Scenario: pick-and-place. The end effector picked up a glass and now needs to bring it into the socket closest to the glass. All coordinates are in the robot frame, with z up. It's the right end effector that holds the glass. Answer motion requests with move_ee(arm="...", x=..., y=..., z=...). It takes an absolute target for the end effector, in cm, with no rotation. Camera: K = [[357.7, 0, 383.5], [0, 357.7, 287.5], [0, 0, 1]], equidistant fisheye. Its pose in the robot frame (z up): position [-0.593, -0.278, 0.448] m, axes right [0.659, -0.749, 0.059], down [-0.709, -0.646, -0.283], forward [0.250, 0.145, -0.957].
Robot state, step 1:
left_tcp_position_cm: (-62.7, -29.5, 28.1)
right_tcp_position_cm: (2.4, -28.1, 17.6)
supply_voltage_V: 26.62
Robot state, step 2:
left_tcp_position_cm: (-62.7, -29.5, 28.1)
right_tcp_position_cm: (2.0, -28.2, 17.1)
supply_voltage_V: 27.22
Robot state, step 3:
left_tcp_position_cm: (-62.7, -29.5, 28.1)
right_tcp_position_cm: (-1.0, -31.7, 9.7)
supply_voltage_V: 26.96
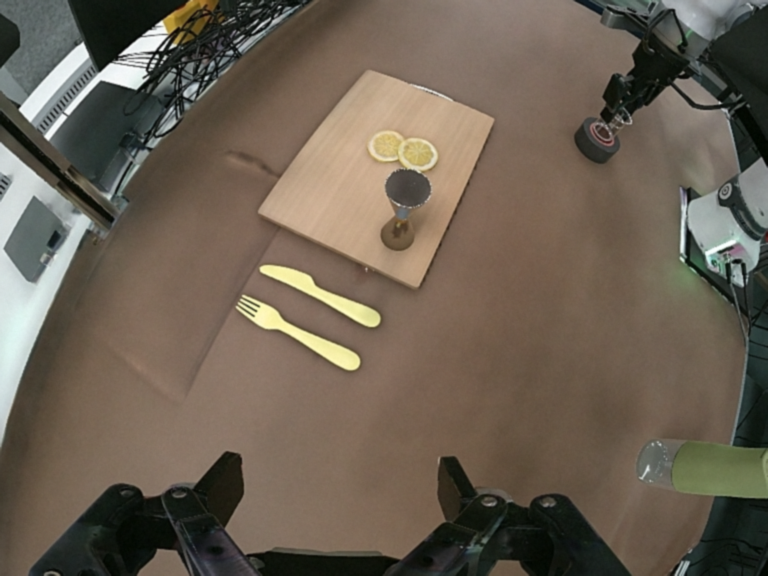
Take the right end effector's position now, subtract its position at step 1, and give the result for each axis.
(-3.4, -3.6, -7.9)

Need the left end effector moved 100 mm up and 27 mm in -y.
move_ee(arm="left", x=-62.7, y=-32.2, z=38.1)

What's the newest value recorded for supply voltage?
26.96 V
